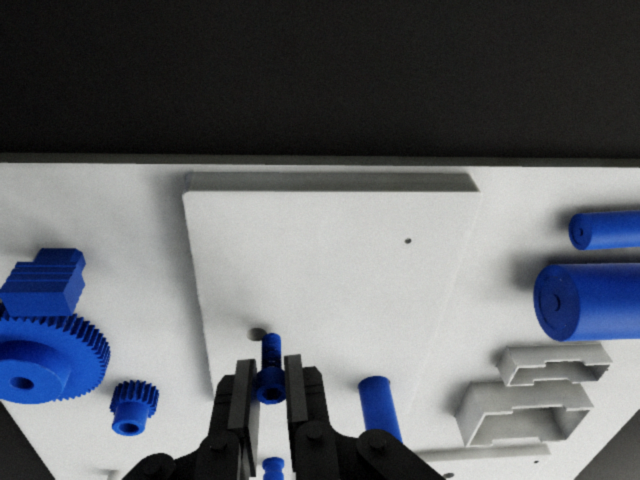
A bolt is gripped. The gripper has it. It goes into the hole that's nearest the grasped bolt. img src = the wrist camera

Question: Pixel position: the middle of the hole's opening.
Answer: (256, 334)

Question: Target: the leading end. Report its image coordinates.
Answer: (271, 339)

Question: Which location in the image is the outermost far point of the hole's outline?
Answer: (256, 341)

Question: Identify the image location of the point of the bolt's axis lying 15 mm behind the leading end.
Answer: (271, 366)

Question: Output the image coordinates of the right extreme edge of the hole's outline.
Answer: (266, 334)

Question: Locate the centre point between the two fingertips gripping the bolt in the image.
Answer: (271, 387)

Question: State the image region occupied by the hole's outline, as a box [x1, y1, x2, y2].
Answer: [246, 328, 266, 341]

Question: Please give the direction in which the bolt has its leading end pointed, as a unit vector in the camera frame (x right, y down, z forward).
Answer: [-0.10, -0.56, 0.82]

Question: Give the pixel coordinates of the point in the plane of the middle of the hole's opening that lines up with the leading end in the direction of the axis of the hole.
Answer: (271, 331)

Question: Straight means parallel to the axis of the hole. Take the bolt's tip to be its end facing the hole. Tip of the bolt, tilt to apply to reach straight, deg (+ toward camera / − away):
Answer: 5°

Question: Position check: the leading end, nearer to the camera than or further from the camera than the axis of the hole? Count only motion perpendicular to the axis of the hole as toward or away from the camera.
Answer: Nearer

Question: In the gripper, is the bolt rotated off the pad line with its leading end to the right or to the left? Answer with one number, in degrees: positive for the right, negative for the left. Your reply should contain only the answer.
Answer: 0
